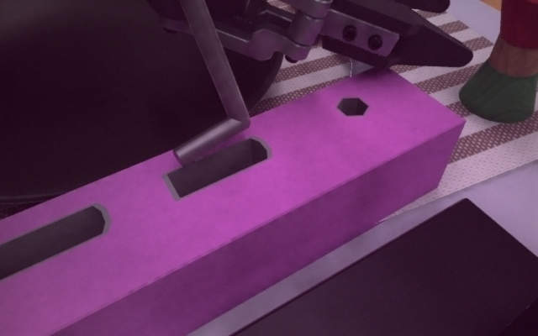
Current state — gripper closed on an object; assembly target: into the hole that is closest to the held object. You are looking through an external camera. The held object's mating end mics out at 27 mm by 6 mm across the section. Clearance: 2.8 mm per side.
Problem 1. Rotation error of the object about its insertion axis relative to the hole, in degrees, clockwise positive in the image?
-6
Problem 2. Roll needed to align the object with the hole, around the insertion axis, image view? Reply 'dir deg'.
cw 6
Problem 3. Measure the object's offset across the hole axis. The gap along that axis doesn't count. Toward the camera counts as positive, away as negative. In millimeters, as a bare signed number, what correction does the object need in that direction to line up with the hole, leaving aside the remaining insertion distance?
4
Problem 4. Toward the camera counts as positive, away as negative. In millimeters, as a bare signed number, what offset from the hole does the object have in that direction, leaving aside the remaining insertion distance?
-4
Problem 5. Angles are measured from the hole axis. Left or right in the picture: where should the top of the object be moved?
Right
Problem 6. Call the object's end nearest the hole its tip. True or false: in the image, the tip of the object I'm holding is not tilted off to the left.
True
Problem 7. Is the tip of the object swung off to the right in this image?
Yes.
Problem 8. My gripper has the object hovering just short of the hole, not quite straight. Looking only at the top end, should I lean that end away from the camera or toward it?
Toward the camera.
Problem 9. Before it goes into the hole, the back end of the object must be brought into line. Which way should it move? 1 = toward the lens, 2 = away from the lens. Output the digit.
1
